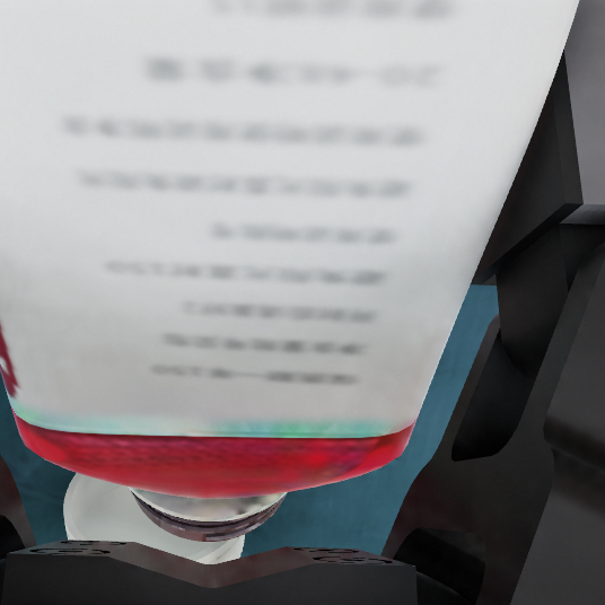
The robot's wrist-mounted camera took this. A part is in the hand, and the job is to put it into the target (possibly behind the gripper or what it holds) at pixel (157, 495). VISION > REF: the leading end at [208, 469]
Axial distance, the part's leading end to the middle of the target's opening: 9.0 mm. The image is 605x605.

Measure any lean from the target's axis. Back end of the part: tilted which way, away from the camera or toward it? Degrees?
Toward the camera, 14°

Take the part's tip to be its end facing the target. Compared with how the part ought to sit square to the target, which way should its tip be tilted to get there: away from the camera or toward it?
Toward it
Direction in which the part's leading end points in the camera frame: [-0.03, 0.71, 0.70]
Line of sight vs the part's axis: 33°
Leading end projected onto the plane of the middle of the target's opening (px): [206, 499]
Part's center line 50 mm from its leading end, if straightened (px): [218, 263]
